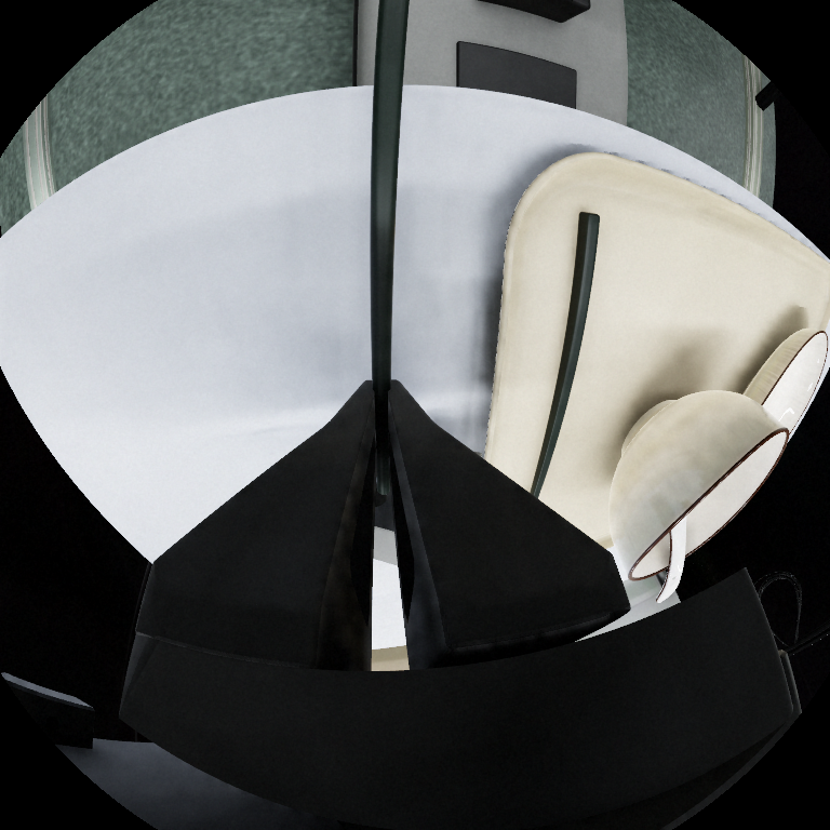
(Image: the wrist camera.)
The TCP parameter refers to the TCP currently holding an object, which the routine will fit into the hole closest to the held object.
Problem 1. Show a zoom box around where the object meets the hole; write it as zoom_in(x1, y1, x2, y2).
zoom_in(340, 430, 450, 540)
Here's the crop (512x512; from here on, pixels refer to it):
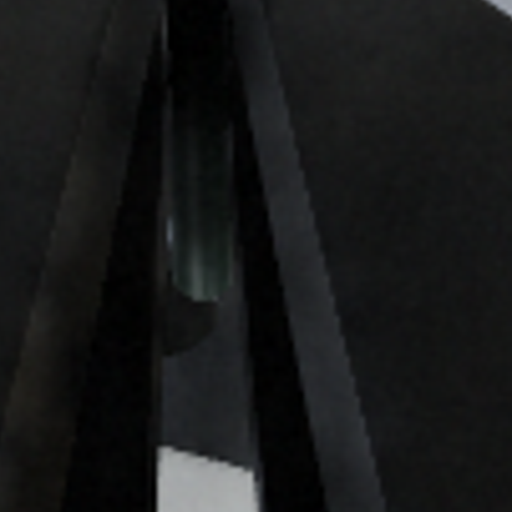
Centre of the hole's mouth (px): (162, 310)
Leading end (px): (203, 282)
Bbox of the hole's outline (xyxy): [105, 266, 220, 356]
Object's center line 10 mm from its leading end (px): (200, 191)
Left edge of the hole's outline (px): (105, 320)
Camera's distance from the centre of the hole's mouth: 11.6 cm
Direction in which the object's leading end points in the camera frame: [-0.05, 0.77, 0.64]
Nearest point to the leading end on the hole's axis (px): (156, 279)
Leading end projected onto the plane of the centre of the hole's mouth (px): (208, 313)
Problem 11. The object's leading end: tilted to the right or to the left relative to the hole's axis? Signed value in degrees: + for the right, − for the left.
-5
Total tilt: 5 deg
